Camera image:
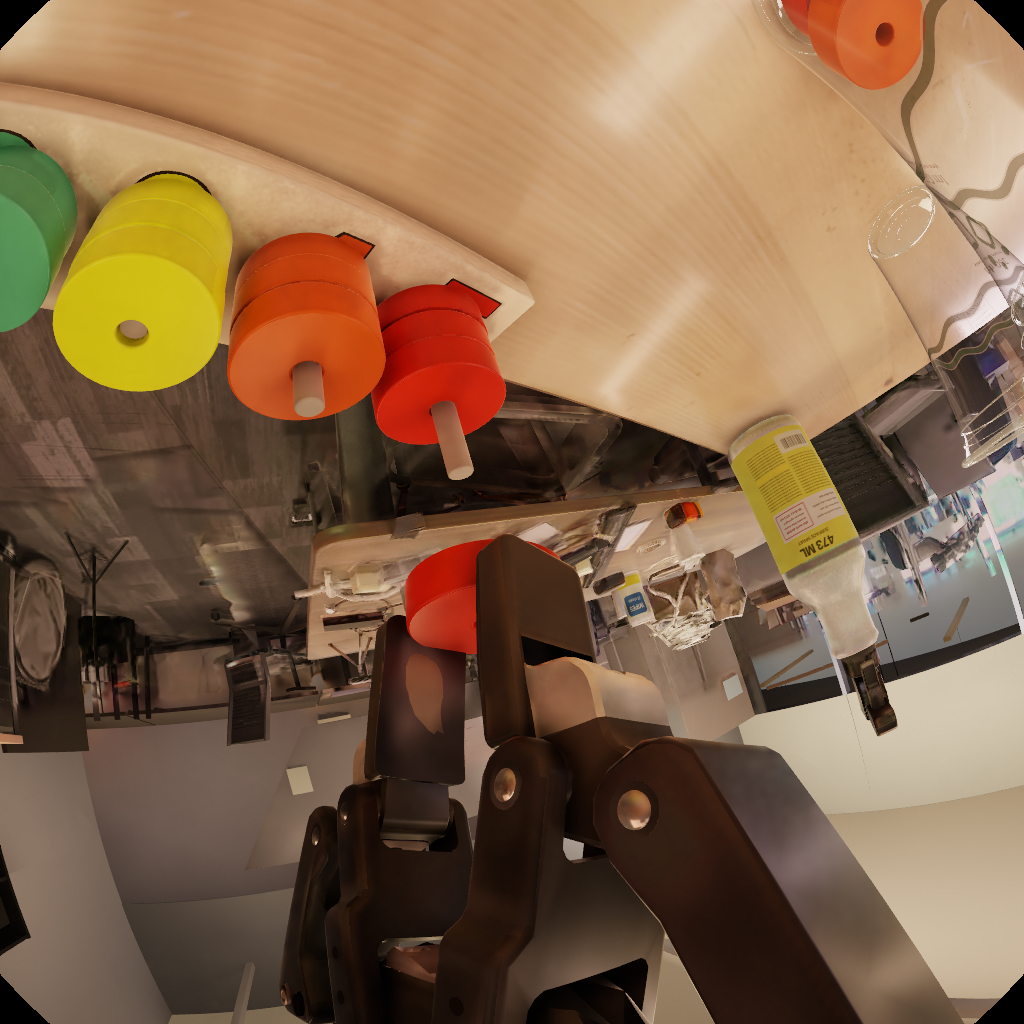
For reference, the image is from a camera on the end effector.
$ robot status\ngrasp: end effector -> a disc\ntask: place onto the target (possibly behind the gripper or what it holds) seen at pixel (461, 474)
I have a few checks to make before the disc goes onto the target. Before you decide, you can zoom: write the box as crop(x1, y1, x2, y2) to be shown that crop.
crop(380, 430, 660, 710)
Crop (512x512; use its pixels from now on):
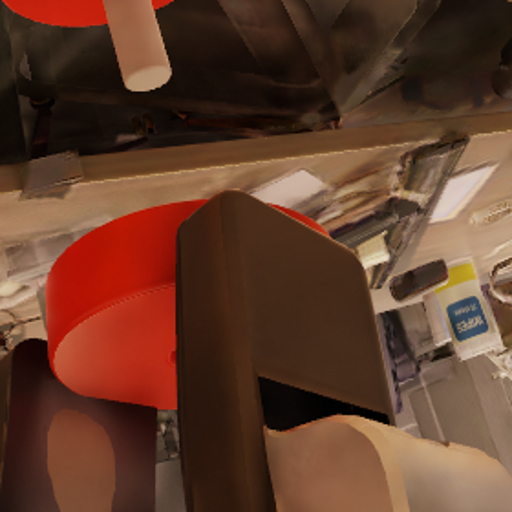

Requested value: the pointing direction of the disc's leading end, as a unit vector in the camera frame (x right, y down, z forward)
[-0.16, -0.78, 0.60]

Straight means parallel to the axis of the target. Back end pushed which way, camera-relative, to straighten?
Away from the camera.

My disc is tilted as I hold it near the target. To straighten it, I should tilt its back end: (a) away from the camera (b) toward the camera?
a

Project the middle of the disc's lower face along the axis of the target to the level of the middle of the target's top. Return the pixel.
(134, 78)

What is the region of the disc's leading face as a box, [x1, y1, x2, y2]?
[45, 196, 335, 345]

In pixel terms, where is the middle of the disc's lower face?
(192, 280)

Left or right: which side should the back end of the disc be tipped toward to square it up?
Right

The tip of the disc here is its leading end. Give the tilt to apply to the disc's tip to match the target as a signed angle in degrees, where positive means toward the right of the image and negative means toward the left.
-7°

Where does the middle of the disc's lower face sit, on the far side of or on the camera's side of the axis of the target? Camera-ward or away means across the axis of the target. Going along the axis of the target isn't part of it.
Camera's side

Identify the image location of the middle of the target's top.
(149, 80)

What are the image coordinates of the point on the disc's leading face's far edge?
(206, 341)

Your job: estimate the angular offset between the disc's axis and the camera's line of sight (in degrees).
61°
